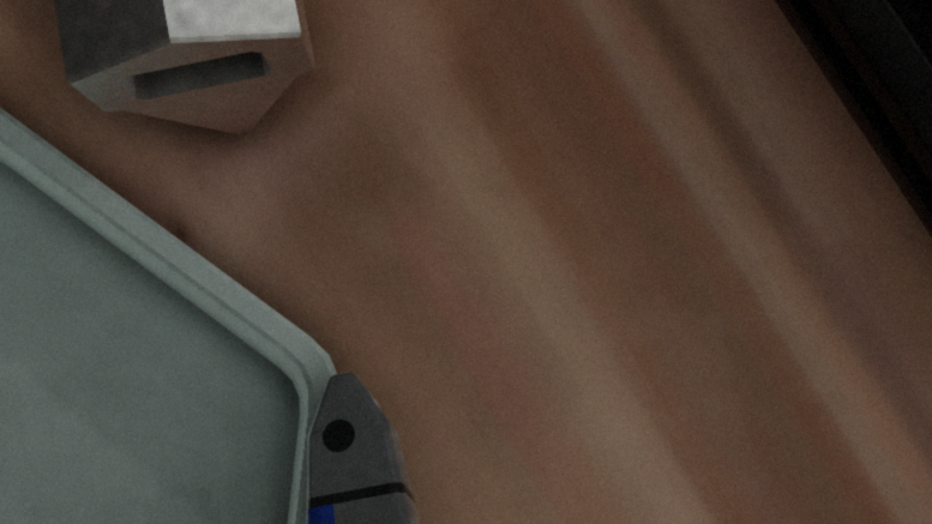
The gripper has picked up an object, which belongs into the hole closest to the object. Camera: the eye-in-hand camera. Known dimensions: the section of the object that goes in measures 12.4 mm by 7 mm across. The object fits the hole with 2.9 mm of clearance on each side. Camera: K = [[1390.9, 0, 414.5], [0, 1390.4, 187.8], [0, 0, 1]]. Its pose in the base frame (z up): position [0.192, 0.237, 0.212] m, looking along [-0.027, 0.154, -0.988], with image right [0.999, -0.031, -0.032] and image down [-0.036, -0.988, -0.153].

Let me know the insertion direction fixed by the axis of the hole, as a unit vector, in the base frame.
[-0.16, 0.99, 0.00]

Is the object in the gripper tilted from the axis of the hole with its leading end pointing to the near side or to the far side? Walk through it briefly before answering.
If it were straight, the object would be seen about 88° from end-on
It's seen about 70° from end-on
Its back end leans 88 - 70 = 18° to the near side, so its leading end points to the far side
Answer: Far side

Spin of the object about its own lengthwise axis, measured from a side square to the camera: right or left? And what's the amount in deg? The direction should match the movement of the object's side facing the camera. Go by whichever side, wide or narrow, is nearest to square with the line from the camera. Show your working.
Across its leading end, its midline runs from [329, 383] to [364, 376]
Square to the camera, that would run from [329, 381] to [365, 377]
So it's rolled about 13° left
Answer: 13° left

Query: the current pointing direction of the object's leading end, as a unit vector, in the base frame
[-0.11, 0.94, -0.32]

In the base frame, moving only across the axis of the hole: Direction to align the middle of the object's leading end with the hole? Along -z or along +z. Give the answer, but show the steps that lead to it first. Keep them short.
Move right ≈ -11.5 mm, along [0.98, 0.16, -0.11]
Move to the far side ≈ 0.2 mm, along [-0.11, -0.02, -0.99]
z: -11.5 × -0.11 + 0.2 × -0.99 = 1.1 mm
Answer: +z

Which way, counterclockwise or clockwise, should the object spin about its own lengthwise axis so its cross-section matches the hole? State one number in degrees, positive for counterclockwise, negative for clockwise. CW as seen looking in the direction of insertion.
-7

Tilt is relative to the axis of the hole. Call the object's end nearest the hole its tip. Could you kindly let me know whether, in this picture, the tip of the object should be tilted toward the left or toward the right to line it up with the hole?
The tip should be tilted toward the left.

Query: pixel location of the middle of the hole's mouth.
[197, 76]

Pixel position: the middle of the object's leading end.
[347, 379]

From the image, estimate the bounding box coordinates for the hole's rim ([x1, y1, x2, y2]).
[115, 49, 273, 101]

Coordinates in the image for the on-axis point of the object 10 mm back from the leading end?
[355, 458]

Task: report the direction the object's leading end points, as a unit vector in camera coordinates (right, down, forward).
[-0.13, -0.88, 0.46]

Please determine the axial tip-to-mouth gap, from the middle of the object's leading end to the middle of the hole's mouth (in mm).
41.3

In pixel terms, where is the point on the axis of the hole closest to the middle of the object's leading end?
[255, 398]

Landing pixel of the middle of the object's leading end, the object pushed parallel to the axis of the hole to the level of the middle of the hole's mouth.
[286, 60]

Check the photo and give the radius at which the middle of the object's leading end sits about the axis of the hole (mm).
11.5
